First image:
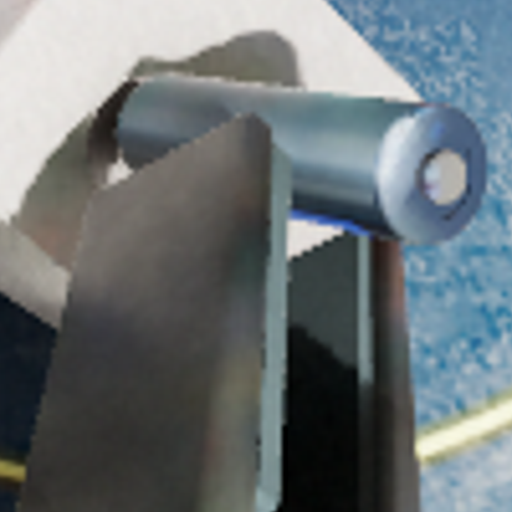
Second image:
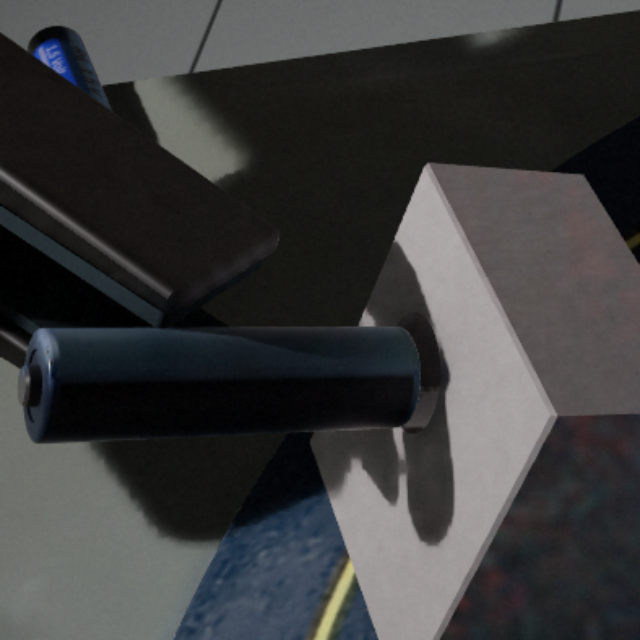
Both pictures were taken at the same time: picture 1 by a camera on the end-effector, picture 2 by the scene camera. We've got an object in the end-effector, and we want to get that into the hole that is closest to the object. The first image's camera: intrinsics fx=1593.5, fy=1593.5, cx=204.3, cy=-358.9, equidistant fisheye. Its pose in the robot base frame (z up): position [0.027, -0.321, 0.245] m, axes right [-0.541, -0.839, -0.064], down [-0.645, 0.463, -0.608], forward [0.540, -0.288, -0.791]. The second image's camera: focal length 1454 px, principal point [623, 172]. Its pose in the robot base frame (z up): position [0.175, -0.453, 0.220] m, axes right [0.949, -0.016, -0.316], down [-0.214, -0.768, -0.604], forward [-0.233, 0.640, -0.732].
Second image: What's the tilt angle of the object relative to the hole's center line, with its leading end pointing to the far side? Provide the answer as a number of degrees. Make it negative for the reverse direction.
0

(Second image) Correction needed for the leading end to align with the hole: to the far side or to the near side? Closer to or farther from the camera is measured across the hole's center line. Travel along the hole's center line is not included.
far side

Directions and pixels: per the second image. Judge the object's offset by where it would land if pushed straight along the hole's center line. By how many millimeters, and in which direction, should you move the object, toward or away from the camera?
2.1 mm away from the camera
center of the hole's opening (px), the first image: [149, 145]
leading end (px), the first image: [164, 130]
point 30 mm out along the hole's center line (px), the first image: [296, 175]
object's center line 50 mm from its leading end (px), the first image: [445, 176]
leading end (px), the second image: [401, 376]
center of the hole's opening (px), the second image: [412, 372]
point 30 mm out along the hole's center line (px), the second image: [205, 374]
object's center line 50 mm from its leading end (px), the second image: [25, 385]
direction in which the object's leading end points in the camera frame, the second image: [0.82, 0.06, 0.56]
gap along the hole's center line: 2.8 mm
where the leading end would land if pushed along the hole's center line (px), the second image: [419, 376]
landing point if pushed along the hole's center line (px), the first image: [152, 128]
